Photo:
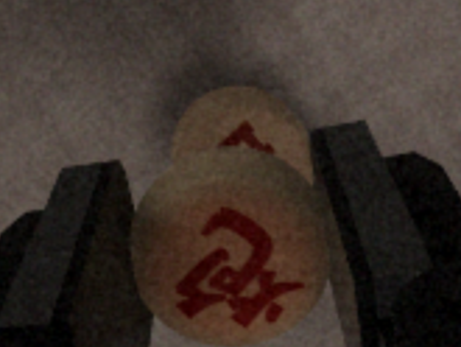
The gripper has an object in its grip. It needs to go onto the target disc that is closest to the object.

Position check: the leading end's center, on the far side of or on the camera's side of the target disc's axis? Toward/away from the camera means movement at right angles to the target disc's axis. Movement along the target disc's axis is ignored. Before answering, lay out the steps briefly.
Leading end at (230, 228), target disc at (244, 175)
Gap along the axis ≈ 35.6 mm
Pushed straight on, it lands at (230, 149)
Its miss has a component of 27.3 px towards the camera
Scale that way ≈ 5.73 px/mm
Offset = 27.3 / 5.73 = 4.8 mm
So: Camera's side

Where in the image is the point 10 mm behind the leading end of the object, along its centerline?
(231, 266)

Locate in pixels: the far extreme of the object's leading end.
(232, 306)

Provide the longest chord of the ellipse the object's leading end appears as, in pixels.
185 px

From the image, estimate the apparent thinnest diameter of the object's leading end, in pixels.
163 px

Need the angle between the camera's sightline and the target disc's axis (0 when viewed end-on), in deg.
18°

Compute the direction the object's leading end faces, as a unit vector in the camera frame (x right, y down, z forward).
[0.01, -0.23, 0.97]

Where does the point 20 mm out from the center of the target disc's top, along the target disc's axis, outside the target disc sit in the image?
(246, 218)

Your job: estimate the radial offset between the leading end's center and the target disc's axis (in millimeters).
5.2 mm
